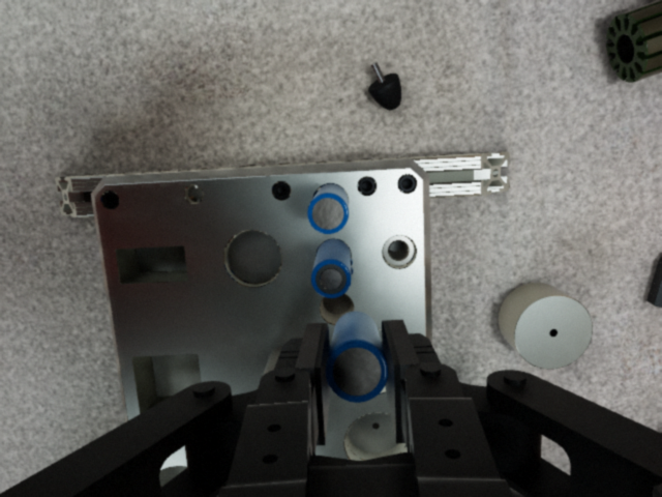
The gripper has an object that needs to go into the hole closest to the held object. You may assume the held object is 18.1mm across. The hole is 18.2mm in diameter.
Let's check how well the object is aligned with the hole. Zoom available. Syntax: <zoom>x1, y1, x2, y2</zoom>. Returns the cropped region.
<zoom>230, 190, 500, 460</zoom>
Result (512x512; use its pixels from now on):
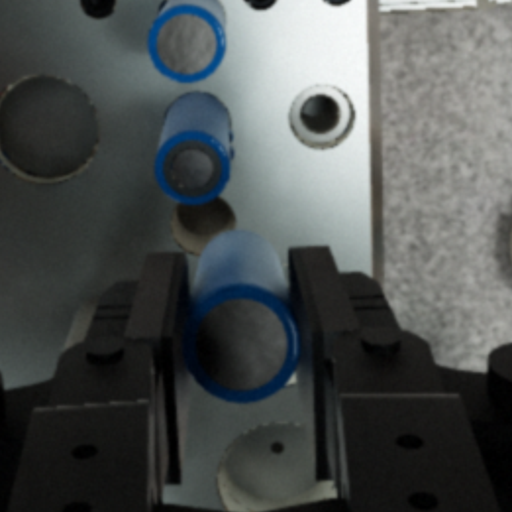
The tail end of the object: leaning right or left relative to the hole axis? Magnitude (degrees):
left, 1.2°
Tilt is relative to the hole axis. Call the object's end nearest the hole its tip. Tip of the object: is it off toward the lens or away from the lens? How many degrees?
Away from the lens, 11.1°
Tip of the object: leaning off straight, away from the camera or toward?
Away
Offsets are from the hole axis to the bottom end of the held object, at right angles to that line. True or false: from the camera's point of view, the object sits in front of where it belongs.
True
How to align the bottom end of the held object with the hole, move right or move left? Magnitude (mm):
left, 8.9 mm
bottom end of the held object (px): (239, 270)
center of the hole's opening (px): (203, 224)
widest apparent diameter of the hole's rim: 64 px
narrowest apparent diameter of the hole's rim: 60 px
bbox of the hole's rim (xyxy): [171, 194, 234, 254]
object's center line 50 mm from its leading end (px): (240, 323)
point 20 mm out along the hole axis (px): (202, 248)
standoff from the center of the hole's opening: 66.3 mm
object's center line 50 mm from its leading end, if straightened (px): (247, 380)
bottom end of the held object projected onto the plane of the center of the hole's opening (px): (233, 186)
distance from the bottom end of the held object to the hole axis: 14.4 mm
